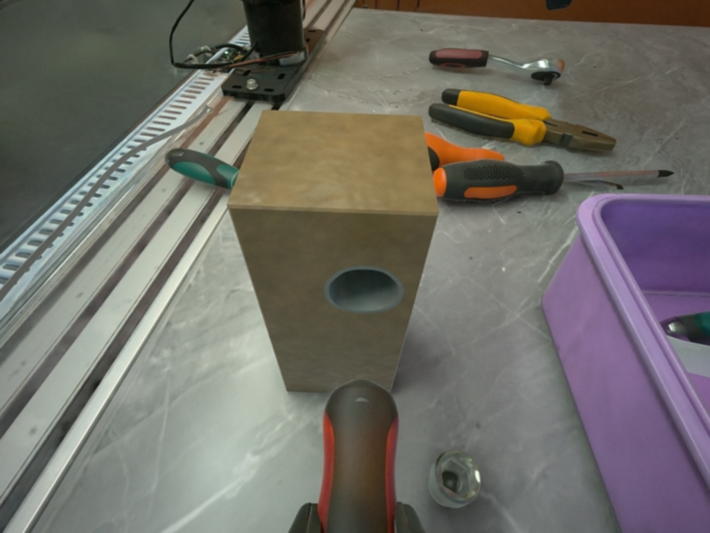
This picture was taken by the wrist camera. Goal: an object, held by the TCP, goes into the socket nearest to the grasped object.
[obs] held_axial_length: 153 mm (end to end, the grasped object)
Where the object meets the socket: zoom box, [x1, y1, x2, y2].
[130, 140, 520, 530]
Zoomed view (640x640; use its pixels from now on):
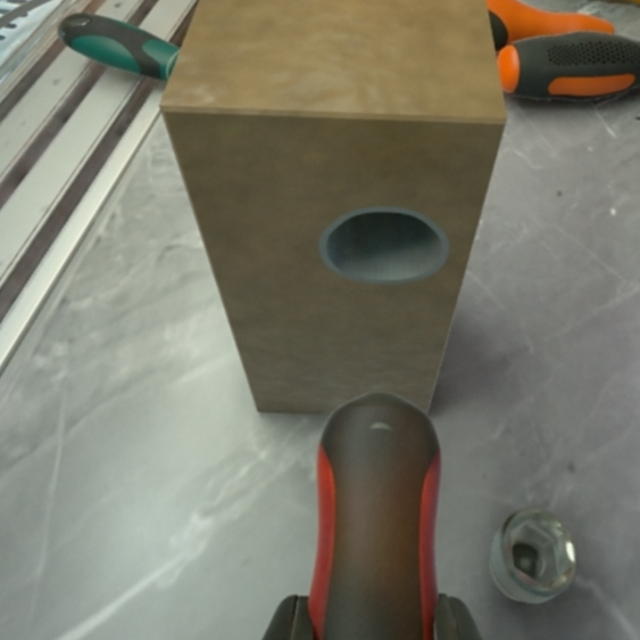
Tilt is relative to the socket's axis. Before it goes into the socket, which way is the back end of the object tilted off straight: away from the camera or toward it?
The back end is tilted 12° away from the camera.
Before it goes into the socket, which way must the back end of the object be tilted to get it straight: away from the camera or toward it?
The back end must be tilted 12° toward the camera.
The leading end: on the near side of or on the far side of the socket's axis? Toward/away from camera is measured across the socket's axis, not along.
Far side
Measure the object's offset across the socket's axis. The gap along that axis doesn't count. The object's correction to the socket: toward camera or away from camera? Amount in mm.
Toward camera, 2.5 mm.
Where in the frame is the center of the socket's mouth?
(384, 249)
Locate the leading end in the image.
(381, 397)
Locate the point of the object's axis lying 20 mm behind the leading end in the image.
(376, 532)
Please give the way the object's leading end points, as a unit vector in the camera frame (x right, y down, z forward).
[0.05, -0.88, 0.47]
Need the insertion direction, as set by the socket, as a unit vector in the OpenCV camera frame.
[0.03, -0.77, 0.64]
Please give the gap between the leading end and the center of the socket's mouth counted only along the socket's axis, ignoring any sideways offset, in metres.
0.0289
